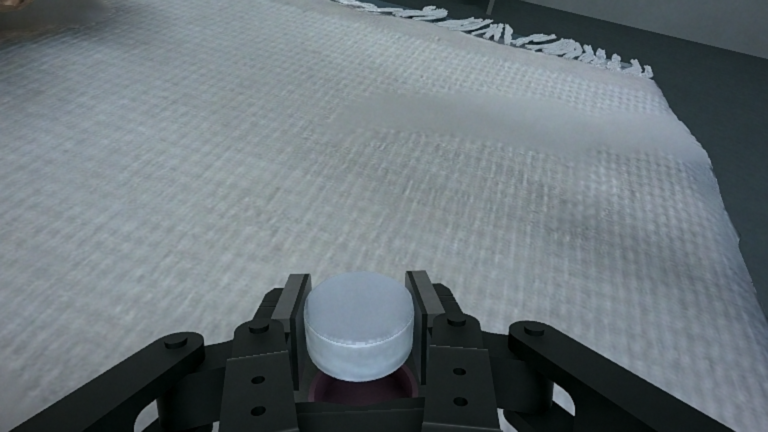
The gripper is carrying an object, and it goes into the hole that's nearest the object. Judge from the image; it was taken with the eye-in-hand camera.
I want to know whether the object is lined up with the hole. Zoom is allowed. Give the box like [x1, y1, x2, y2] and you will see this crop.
[260, 222, 470, 432]
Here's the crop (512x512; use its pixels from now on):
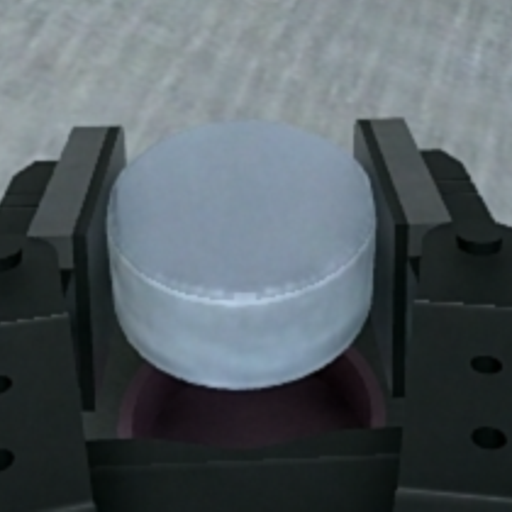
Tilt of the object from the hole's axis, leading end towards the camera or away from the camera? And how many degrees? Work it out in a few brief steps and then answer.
If it were straight, the object would be seen about 46° from end-on
It's seen about 44° from end-on
Its back end leans 46 - 44 = 2° towards the camera, so its leading end points away from the camera
=> 2° away
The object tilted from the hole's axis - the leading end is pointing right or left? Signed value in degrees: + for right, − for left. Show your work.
Leading end at (244, 290)
10 mm back along its center line: (242, 234)
If it were straight, that would be at (240, 233)
The difference has a component of 2.1 px right
At about 7.67 px/mm, that's 2.1 / 7.67 = 0.3 mm
Its back end leans asin(0.3 / 10) = 2° that way, so its leading end points left
=> -2
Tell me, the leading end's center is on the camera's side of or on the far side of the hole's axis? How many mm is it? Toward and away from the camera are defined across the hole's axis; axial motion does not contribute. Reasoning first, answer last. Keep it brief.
Leading end at (244, 290), hole at (252, 412)
Gap along the axis ≈ 27.3 mm
Pushed straight in, it lands at (252, 427)
Its miss has a component of 14.4 px towards the camera
Scale that way ≈ 5.59 px/mm
Offset = 14.4 / 5.59 = 2.6 mm
=> 2.6 mm to the camera's side
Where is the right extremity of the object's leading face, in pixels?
(370, 282)
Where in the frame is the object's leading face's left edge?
(114, 297)
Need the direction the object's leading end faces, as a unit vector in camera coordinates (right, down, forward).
[-0.01, 0.87, 0.50]
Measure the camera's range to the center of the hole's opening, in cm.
17.4 cm
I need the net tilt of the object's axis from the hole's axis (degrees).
2
